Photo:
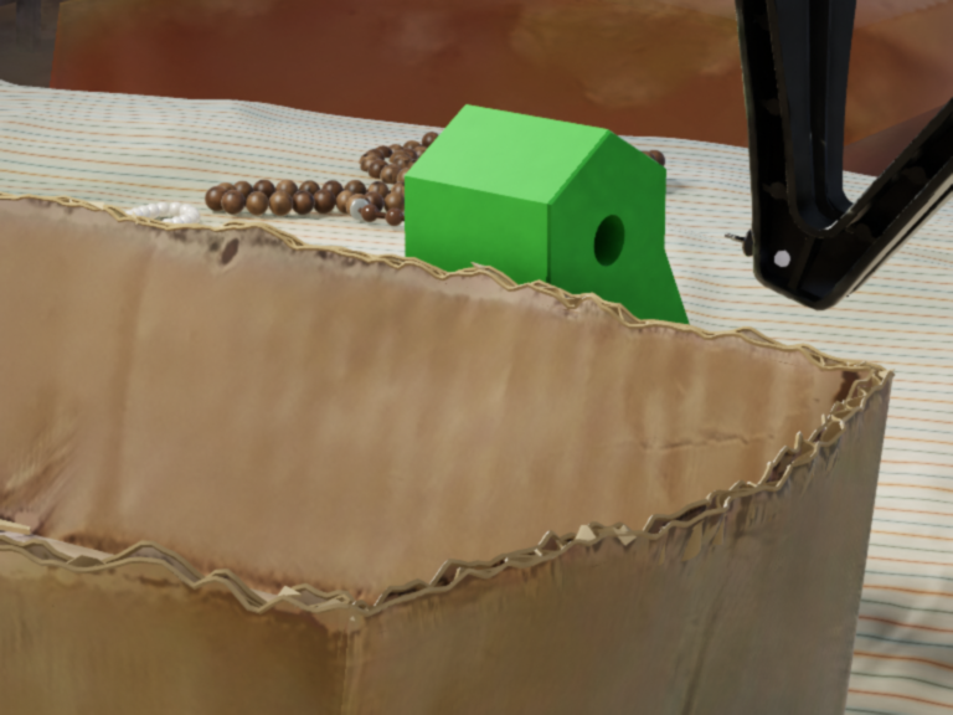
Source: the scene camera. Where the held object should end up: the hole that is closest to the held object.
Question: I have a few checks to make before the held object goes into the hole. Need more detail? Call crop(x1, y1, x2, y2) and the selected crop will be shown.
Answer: crop(460, 10, 830, 380)
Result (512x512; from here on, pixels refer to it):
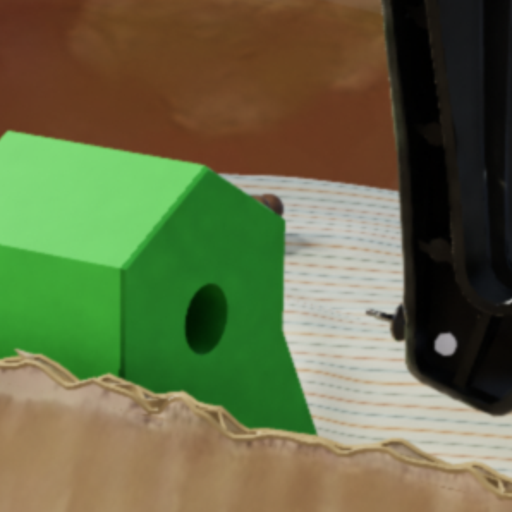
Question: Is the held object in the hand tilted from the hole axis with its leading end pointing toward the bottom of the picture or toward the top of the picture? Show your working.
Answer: Leading end at [366, 311]
10 mm back along its center line: [435, 331]
If it were straight, that would be at [436, 325]
The difference has a component of 6.0 px toward the bottom of the picture
At about 8.46 px/mm, that's 6.0 / 8.46 = 0.7 mm
Its tail end leans asin(0.7 / 10) = 4° that way, so its leading end points toward the top of the picture
=> Up
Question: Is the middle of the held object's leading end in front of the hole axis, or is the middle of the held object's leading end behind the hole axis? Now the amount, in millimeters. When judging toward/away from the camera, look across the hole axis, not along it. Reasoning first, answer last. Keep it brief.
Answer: Leading end at [366, 311], hole at [206, 319]
Gap along the axis ≈ 27.0 mm
Pushed straight in, it lands at [186, 275]
Its miss has a component of 28.5 px toward the viewer
Scale that way ≈ 4.62 px/mm
Offset = 28.5 / 4.62 = 6.2 mm
=> 6.2 mm in front
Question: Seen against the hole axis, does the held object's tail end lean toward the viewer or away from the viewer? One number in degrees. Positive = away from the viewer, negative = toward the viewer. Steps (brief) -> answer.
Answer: If it were straight, the held object would be seen about 57° from end-on
It's seen about 58° from end-on
Its tail end leans 58 - 57 = 1° away from the viewer, so its leading end points toward the viewer
=> +1
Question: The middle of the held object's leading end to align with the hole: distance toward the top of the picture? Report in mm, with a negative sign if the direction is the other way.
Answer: -4.8
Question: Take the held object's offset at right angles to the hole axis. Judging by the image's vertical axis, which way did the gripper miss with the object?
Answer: Up
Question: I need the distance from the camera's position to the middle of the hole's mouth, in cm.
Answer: 50.8 cm
